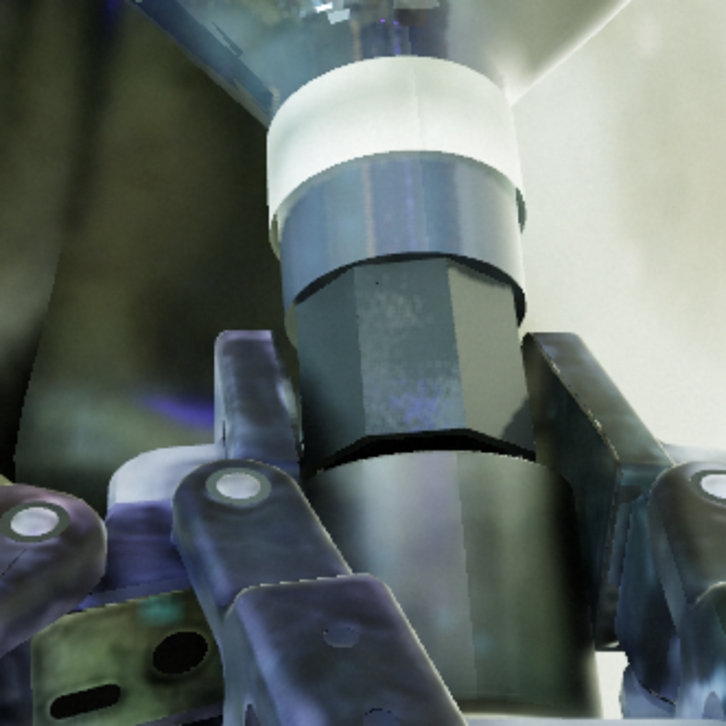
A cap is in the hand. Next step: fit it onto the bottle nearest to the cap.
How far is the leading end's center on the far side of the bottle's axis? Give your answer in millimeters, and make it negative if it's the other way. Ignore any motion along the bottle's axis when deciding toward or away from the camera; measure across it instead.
0.3
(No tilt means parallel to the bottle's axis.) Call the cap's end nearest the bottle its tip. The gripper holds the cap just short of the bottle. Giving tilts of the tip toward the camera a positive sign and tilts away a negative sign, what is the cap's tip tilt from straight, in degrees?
+3°
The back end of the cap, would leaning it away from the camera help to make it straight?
No
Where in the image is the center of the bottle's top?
[420, 480]
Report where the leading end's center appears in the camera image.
[424, 505]
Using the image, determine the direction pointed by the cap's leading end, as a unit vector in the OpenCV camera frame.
[0.01, -0.89, 0.46]
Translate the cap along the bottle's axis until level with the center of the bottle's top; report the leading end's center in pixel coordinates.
[422, 482]
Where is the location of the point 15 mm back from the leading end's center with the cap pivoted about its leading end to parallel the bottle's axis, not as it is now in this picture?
[437, 636]
